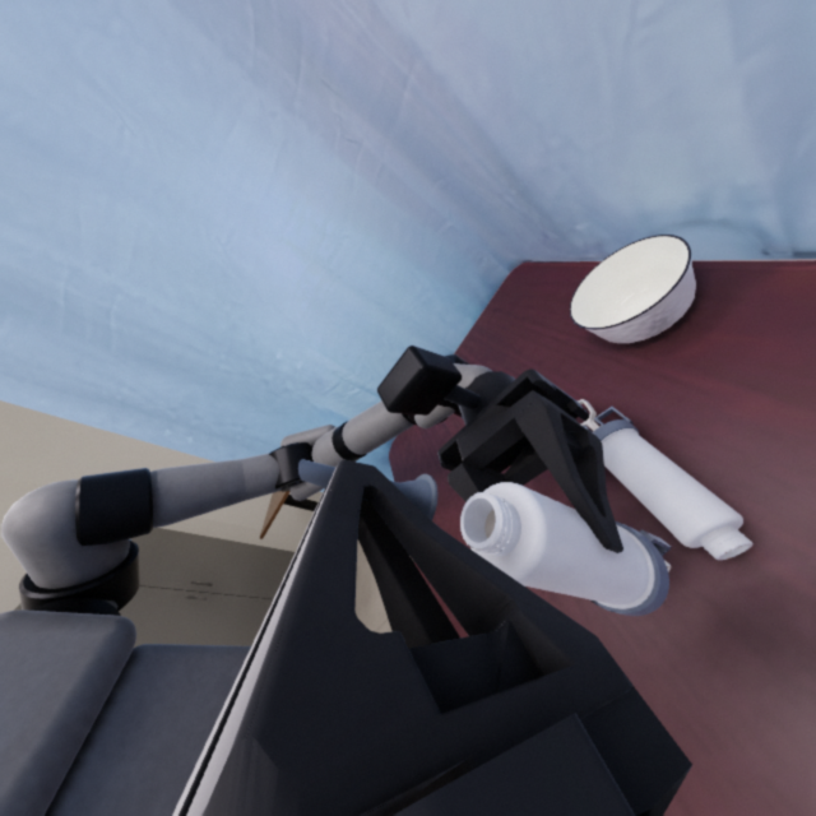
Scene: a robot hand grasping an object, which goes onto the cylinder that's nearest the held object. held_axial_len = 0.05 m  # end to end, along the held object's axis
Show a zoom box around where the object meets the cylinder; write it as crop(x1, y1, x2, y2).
crop(230, 360, 590, 720)
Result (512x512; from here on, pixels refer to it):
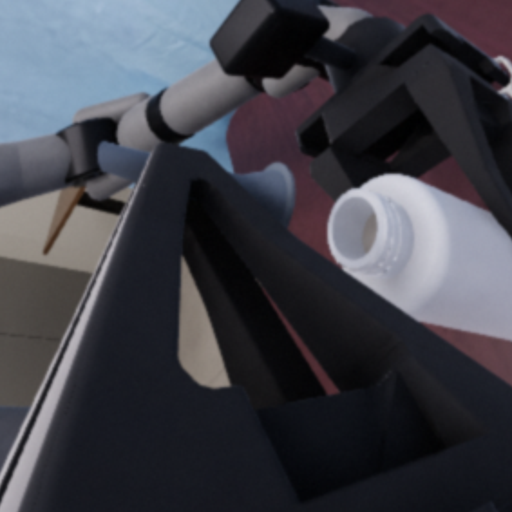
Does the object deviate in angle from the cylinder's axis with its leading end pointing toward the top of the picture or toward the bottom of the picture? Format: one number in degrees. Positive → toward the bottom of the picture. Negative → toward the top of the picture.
-2
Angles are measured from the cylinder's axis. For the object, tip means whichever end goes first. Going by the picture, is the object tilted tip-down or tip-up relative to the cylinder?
tip-up
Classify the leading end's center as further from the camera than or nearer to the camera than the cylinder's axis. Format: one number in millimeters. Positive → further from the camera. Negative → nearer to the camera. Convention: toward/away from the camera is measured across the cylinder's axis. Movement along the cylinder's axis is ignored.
+0.2
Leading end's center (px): (272, 203)
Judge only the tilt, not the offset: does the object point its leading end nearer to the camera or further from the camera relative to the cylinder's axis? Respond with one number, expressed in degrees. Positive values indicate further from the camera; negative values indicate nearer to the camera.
-4
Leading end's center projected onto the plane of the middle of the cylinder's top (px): (352, 228)
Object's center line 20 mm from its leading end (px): (208, 185)
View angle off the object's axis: 59°
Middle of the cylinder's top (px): (353, 227)
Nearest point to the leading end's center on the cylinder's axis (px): (272, 201)
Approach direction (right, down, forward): [0.82, 0.40, 0.42]
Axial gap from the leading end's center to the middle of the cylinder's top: 32.1 mm
